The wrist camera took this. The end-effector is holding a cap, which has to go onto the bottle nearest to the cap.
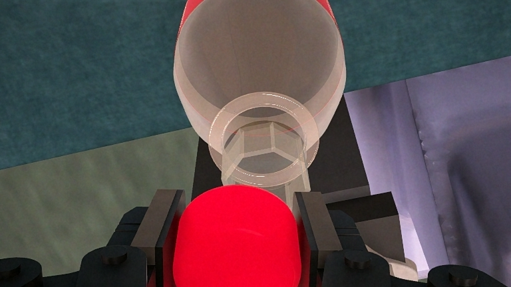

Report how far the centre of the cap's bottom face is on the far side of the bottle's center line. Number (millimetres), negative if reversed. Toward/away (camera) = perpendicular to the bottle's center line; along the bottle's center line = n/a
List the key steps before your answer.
Leading end at [237, 228], bottle at [266, 184]
Gap along the axis ≈ 14.6 mm
Pushed straight on, it lands at [238, 193]
Its miss has a component of 8.4 px to the far side
Scale that way ≈ 3.0 px/mm
Offset = 8.4 / 3.0 = 2.8 mm
Answer: 2.8
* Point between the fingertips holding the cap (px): [238, 235]
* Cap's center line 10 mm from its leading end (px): [237, 257]
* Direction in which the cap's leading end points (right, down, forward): [-0.01, -0.55, 0.84]
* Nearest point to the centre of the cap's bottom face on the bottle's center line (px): [267, 219]
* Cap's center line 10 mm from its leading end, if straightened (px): [237, 256]
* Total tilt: 1 degree
